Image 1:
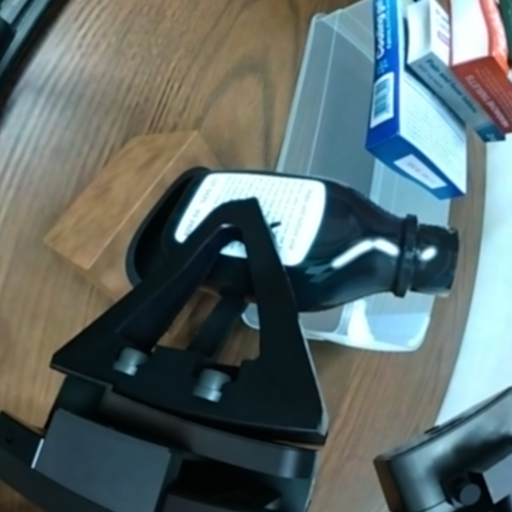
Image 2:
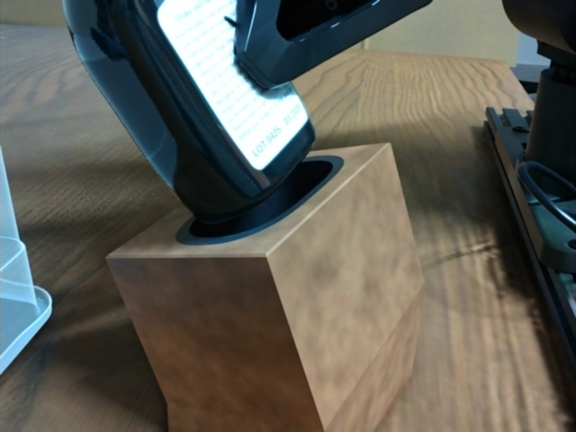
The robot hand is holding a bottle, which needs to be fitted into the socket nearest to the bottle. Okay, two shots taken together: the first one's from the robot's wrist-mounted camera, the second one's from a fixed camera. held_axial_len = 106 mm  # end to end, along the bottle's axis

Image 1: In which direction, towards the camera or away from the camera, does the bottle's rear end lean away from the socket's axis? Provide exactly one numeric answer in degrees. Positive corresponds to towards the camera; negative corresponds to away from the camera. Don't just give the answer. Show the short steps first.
Leading end at (189, 222)
50 mm back along its center line: (301, 240)
If it were straight, that would be at (287, 240)
The difference has a component of 17.7 px away from the camera
At about 1.4 px/mm, that's 17.7 / 1.4 = 12.6 mm
Its rear end leans asin(12.6 / 50) = 15° that way, so its leading end points towards the camera
So: -15
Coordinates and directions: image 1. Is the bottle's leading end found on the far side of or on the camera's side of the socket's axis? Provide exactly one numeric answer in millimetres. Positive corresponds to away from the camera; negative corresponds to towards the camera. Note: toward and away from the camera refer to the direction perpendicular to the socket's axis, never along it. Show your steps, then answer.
Image 1: leading end at (189, 222), socket at (181, 232)
Image 2: leading end at (263, 180), socket at (264, 195)
Let g be the gap along the axis, d the offset away from image 1's camera, and s the offset downward in image 1
s ≈ -5.1 mm
In image 1 it looks 2.4 mm out along the axis: 0.66 g + 0.75 d + 0.02 s = 2.4
In image 2 it looks 4.3 mm out along the axis: 0.95 g + 0.05 d + 0.29 s = 4.3
Solving: g = 6.2 mm, d = -2.1 mm
So: -2.1
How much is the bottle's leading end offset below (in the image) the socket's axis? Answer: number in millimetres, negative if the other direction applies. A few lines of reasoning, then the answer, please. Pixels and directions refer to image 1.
Leading end at (189, 222), socket at (181, 232)
Gap along the axis ≈ 6.1 mm
Pushed straight in, it lands at (180, 220)
Its miss has a component of 11.4 px up in the image
Scale that way ≈ 2.22 px/mm
Offset = 11.4 / 2.22 = 5.1 mm
So: -5.1
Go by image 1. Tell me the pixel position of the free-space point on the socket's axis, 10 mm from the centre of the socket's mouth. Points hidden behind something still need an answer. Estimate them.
(196, 235)
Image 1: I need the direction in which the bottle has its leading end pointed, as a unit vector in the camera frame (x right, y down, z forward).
[-0.85, -0.10, 0.51]
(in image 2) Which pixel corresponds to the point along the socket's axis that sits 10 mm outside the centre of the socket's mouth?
(254, 166)
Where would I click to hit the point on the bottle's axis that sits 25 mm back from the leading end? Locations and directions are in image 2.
(218, 111)
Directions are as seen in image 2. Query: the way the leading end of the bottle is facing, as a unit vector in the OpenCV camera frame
[0.52, 0.80, 0.32]
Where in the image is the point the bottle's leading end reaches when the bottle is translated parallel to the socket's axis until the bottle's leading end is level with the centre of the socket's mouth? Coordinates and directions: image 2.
(269, 199)
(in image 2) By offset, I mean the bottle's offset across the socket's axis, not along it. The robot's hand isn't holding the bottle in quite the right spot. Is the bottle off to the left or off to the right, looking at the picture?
It's off to the right.
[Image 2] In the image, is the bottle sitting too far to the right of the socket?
Yes
